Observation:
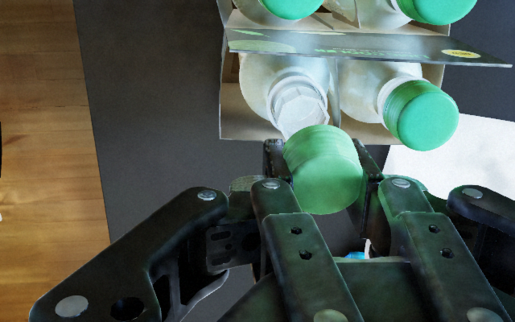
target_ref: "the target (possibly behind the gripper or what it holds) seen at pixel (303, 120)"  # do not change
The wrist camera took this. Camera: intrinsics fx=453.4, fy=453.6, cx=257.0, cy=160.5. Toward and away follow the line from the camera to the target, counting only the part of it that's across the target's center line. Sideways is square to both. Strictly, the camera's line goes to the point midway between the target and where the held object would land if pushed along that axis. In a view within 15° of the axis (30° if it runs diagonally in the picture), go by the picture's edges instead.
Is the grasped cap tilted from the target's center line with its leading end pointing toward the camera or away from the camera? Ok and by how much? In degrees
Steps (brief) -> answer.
If it were straight, the grasped cap would be seen about 25° from end-on
It's seen about 36° from end-on
Its back end leans 36 - 25 = 11° away from the camera, so its leading end points toward the camera
Final answer: toward, 11 degrees
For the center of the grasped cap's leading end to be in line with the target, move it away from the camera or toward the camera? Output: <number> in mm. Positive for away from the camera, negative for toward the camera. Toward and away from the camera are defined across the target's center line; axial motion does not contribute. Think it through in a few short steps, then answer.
Leading end at [317, 156], target at [303, 120]
Gap along the axis ≈ 23.3 mm
Pushed straight on, it lands at [307, 133]
Its miss has a component of 13.2 px away from the camera
Scale that way ≈ 2.37 px/mm
Offset = 13.2 / 2.37 = 5.6 mm
Final answer: -5.6
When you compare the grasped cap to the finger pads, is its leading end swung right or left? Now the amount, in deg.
0 degrees
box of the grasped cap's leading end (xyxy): [280, 124, 354, 185]
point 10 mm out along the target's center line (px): [307, 129]
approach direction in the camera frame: [-0.05, -0.40, 0.91]
